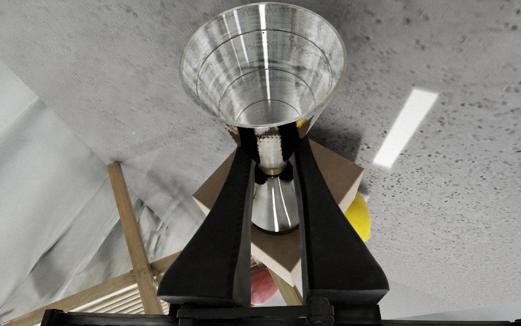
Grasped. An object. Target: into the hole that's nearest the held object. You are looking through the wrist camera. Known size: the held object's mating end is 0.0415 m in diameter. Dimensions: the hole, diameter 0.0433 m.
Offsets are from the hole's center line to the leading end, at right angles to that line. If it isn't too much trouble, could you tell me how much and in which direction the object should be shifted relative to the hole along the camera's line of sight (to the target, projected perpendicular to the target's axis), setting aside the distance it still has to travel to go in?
2.1 mm away from the camera
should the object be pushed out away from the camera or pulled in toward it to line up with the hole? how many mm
pushed out away from the camera, 2.1 mm
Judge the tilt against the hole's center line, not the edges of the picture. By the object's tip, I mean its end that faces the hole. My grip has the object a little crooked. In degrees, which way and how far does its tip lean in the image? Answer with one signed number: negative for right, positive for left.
2°
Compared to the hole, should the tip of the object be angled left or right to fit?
Right.
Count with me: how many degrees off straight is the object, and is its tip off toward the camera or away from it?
4 degrees, away from the camera.
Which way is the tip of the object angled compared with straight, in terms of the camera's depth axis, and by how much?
Away from the camera, 4°
